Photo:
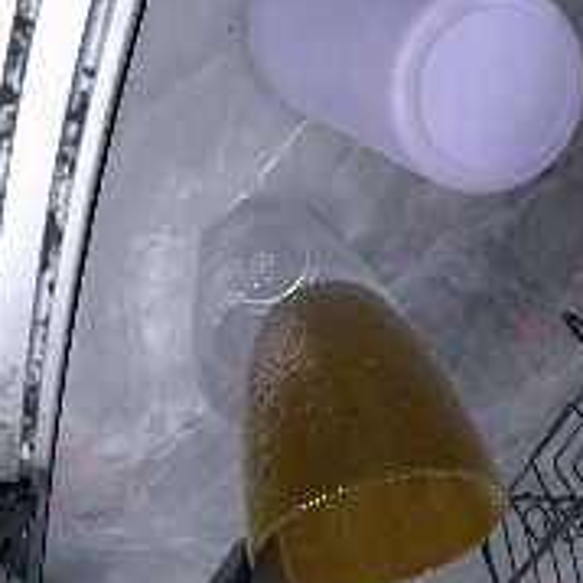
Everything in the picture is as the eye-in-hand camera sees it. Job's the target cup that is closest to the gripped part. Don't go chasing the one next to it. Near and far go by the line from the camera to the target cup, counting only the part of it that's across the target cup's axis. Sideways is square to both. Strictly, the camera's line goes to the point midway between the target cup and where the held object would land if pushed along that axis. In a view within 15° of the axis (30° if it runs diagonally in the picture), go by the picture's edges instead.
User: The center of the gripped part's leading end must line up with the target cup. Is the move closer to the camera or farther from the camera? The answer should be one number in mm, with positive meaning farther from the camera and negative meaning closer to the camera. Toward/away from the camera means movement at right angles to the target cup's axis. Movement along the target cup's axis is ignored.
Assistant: 18.5
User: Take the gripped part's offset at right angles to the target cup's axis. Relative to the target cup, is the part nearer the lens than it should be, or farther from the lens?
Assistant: Nearer
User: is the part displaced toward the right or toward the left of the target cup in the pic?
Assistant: toward the right
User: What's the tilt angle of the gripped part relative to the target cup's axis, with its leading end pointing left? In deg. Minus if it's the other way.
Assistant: -6.4
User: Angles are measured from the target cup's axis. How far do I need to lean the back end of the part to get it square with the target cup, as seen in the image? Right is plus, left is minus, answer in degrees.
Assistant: 6.4°
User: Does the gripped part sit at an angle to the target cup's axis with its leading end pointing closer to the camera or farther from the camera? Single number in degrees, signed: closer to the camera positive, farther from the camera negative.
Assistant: 8.2
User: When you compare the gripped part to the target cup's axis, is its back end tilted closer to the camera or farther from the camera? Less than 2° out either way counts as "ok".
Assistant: farther
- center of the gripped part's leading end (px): (324, 332)
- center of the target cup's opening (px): (304, 363)
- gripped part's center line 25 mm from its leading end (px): (340, 386)
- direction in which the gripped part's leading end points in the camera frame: [-0.13, -0.78, 0.61]
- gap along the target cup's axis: 10.6 mm
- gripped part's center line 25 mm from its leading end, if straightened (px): (345, 376)
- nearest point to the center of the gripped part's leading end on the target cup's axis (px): (311, 380)
